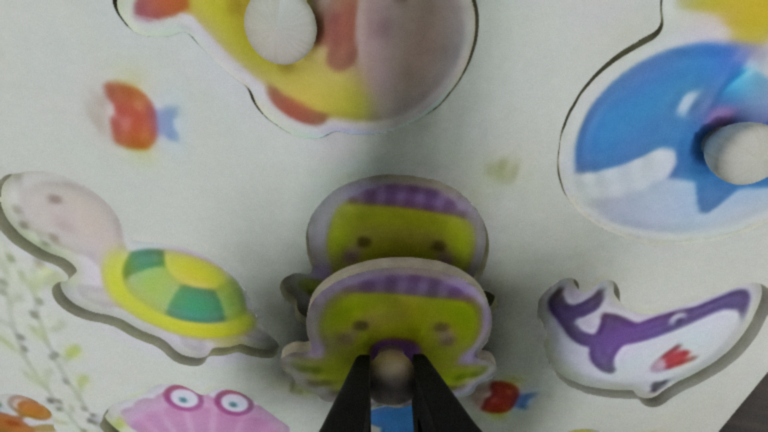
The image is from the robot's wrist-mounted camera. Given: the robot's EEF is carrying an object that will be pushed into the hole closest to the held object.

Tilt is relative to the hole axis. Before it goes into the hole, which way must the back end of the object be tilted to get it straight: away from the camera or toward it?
The back end must be tilted 7° toward the camera.
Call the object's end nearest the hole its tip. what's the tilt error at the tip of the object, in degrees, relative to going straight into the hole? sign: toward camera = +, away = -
+7°
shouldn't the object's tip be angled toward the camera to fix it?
no
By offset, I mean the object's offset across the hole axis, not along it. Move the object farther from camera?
No
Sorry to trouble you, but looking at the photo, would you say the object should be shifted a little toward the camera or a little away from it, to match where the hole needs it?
toward
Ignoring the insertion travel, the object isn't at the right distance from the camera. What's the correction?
Bring it closer to the camera.
